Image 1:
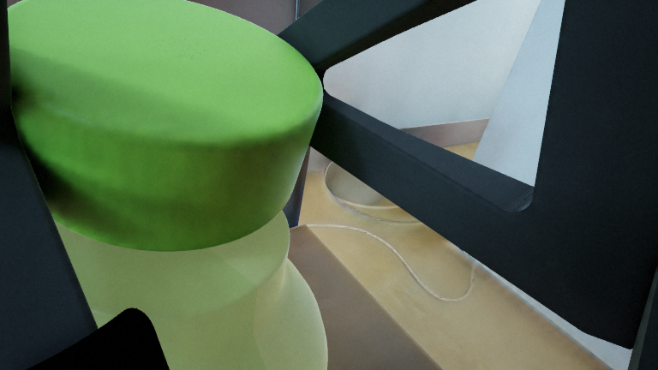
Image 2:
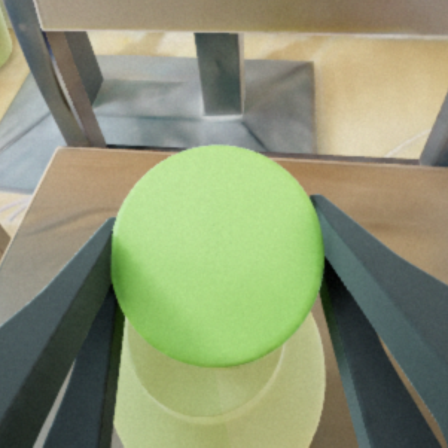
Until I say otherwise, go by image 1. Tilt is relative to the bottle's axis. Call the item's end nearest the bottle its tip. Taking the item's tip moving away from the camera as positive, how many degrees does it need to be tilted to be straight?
-10°

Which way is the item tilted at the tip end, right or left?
Left

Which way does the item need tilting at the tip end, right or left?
Right

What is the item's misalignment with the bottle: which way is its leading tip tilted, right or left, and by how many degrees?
Left, 5 degrees

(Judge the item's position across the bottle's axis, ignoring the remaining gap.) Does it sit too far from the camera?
Yes.
